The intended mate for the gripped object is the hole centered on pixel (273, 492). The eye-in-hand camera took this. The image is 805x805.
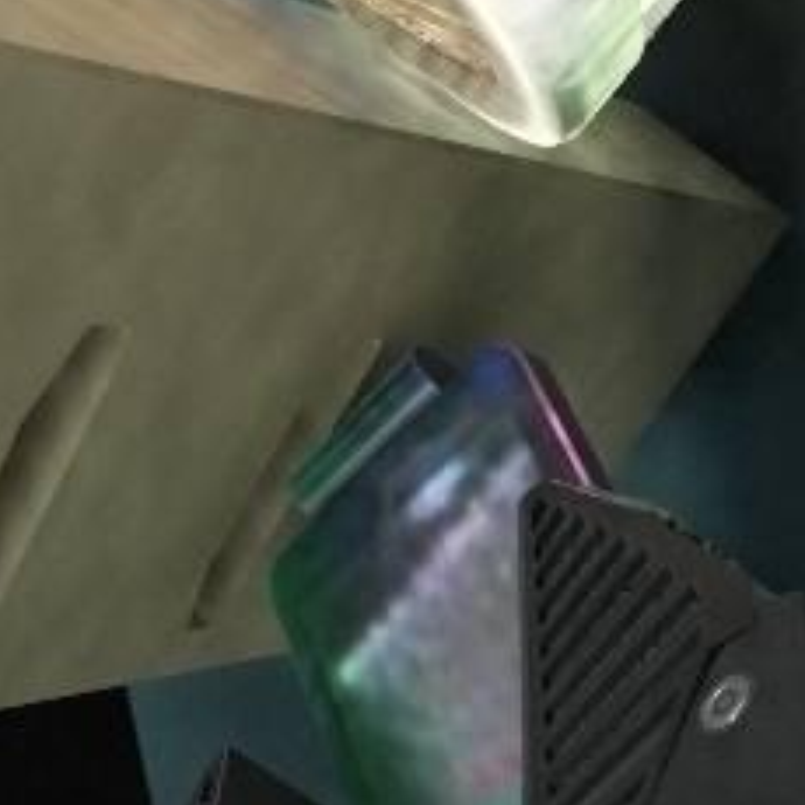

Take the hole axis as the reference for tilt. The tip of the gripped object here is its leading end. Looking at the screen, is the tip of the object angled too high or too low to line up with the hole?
Too high
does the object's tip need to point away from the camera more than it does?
no
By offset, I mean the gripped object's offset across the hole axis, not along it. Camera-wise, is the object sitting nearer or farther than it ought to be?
nearer
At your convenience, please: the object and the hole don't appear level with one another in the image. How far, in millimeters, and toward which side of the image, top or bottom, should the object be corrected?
Toward the bottom, 16.2 mm
